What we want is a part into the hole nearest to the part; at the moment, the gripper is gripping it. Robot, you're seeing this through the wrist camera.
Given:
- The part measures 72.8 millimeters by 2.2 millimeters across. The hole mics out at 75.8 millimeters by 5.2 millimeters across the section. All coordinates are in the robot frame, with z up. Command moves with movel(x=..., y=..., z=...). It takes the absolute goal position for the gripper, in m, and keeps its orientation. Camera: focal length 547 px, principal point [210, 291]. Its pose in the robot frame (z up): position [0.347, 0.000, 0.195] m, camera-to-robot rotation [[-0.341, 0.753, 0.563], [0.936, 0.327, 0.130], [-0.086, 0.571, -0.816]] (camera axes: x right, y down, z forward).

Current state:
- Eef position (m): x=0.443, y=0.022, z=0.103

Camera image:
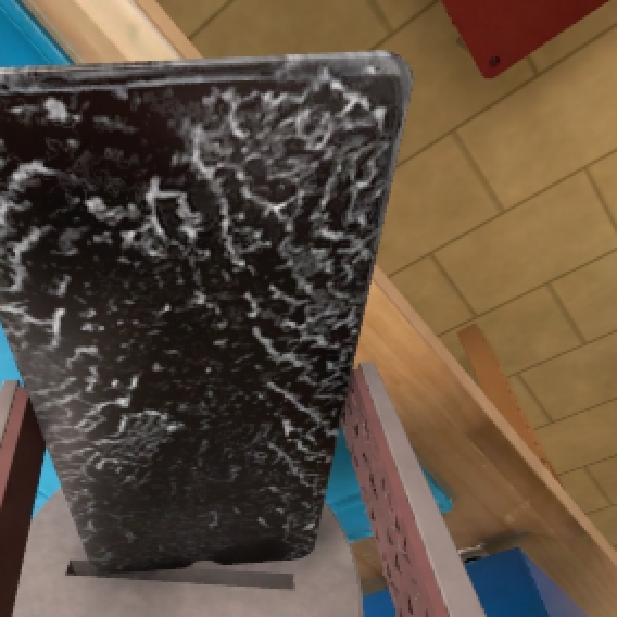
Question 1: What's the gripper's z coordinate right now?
0.103 m
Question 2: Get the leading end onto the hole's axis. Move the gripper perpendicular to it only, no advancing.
movel(x=0.446, y=0.015, z=0.107)
